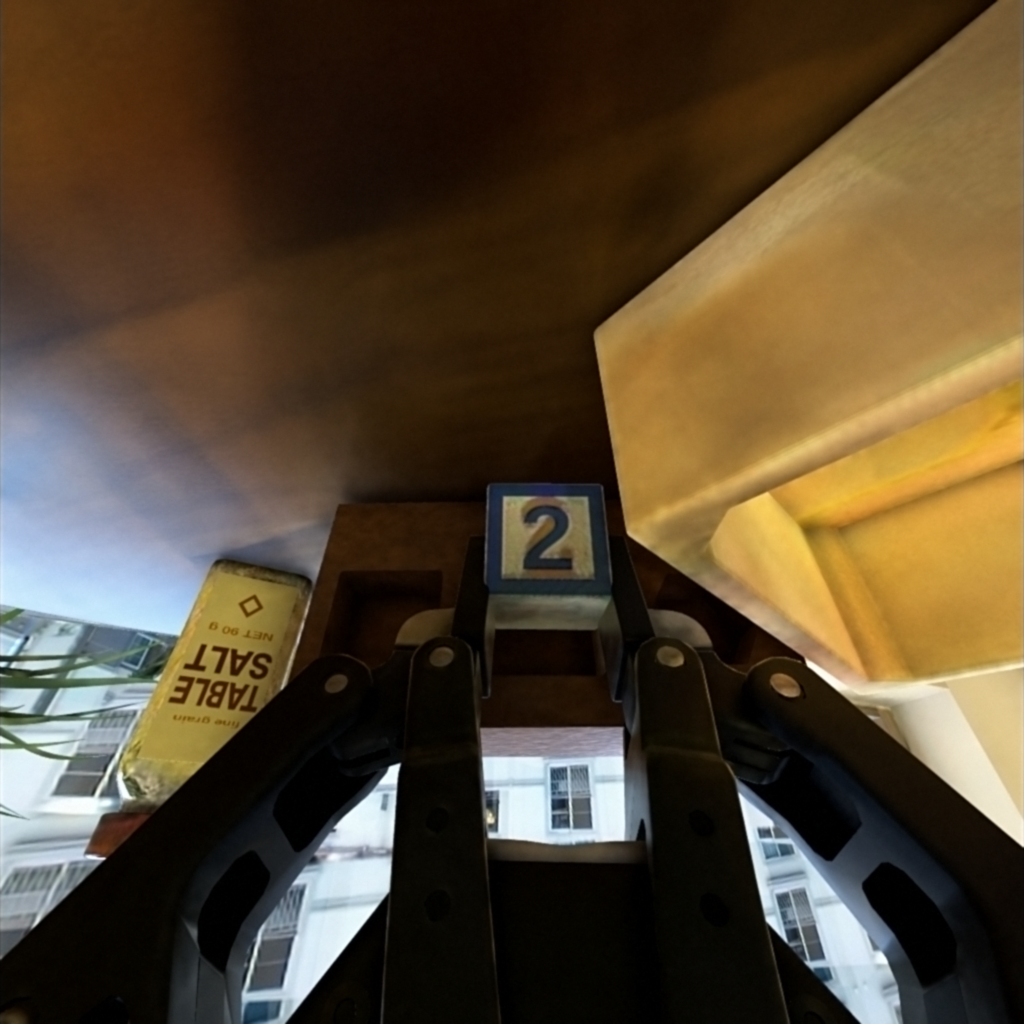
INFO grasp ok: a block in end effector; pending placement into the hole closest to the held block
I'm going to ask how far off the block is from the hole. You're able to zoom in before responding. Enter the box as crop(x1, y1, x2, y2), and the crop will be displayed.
crop(420, 460, 670, 710)
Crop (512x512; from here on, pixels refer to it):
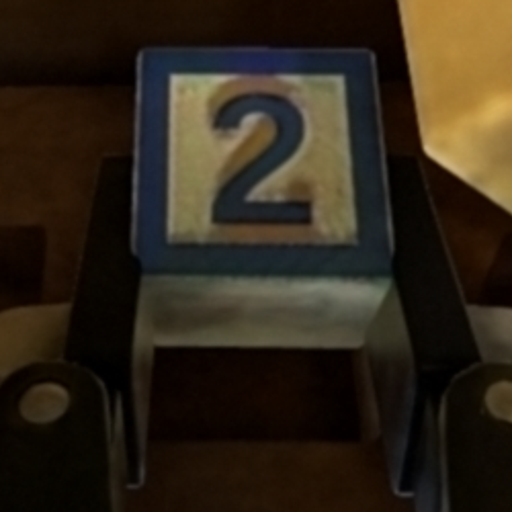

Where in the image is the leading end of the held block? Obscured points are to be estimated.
[253, 243]

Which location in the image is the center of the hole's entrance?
[251, 323]

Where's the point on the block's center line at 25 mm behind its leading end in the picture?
[260, 172]

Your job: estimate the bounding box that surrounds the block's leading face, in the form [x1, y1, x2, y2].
[148, 147, 364, 349]

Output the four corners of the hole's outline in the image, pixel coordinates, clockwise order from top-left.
[140, 222], [354, 220], [381, 441], [132, 443]

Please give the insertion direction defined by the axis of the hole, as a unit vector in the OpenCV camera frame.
[0.03, 0.61, 0.79]

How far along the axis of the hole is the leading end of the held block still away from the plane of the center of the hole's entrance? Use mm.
9.6 mm

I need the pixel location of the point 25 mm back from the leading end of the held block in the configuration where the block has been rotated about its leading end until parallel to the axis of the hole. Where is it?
[259, 144]

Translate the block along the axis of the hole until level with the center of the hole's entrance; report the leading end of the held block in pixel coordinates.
[251, 274]

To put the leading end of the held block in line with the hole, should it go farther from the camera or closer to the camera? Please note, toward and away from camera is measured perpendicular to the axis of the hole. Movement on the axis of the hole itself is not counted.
closer

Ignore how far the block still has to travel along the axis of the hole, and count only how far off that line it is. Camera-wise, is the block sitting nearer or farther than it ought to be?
farther

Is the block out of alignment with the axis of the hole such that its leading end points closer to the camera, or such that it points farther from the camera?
farther
